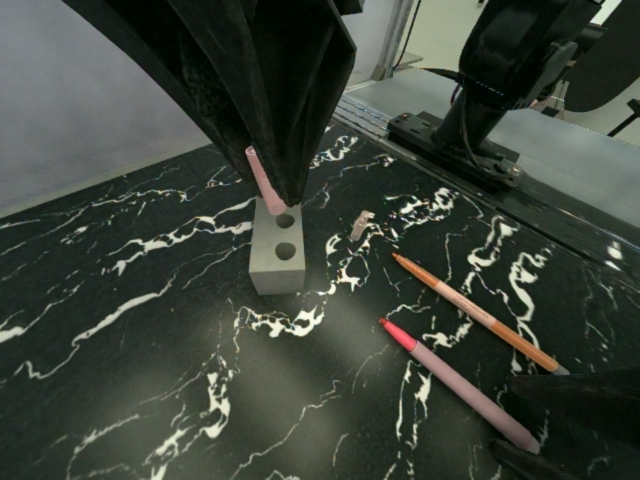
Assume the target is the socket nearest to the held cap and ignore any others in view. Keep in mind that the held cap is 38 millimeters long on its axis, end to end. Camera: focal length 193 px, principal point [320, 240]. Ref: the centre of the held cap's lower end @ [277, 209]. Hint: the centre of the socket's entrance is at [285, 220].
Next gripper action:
Swing the held cap's top 10.5 deg right and 9.0 deg toward the camera, pivoting on its leading end. Move the held cap 4.6 mm right and 6.1 mm away from the camera. Then slide it straight in.
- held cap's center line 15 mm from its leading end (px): [270, 189]
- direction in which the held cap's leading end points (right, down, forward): [0.09, 0.66, 0.75]
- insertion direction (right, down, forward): [-0.12, 0.56, 0.82]
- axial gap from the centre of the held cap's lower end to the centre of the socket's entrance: 19.5 mm
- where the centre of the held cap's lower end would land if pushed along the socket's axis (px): [279, 227]
